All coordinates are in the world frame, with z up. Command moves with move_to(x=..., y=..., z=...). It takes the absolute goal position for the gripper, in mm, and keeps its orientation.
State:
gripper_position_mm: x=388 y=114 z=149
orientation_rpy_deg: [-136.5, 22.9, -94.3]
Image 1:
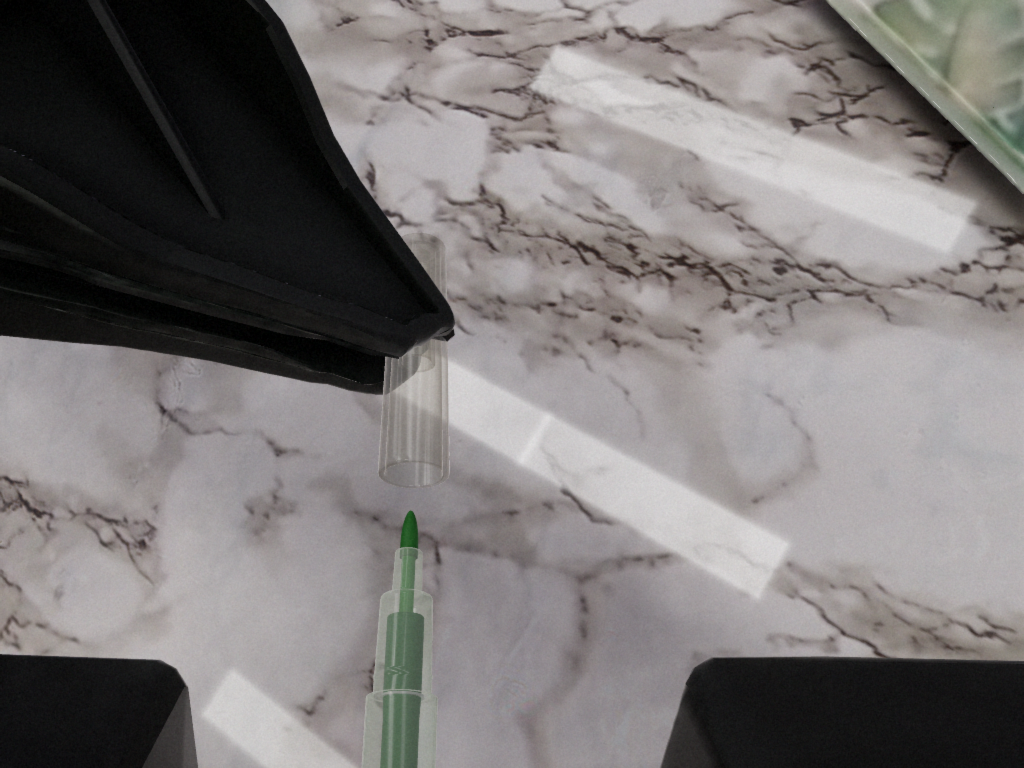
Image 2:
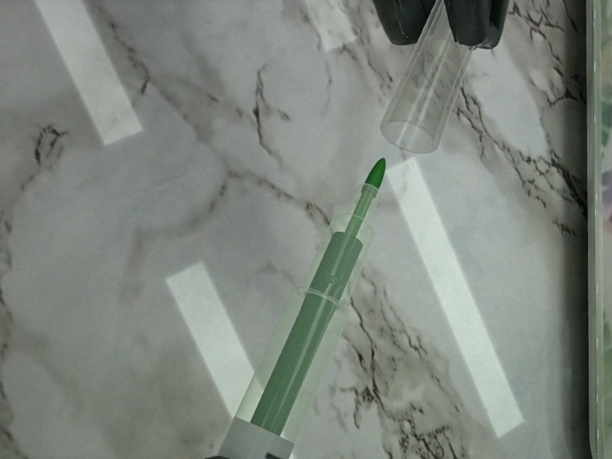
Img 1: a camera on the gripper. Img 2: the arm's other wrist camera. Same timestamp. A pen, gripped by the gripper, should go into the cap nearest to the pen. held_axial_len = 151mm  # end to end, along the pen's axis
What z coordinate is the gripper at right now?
149 mm

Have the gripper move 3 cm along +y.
move_to(x=388, y=144, z=149)
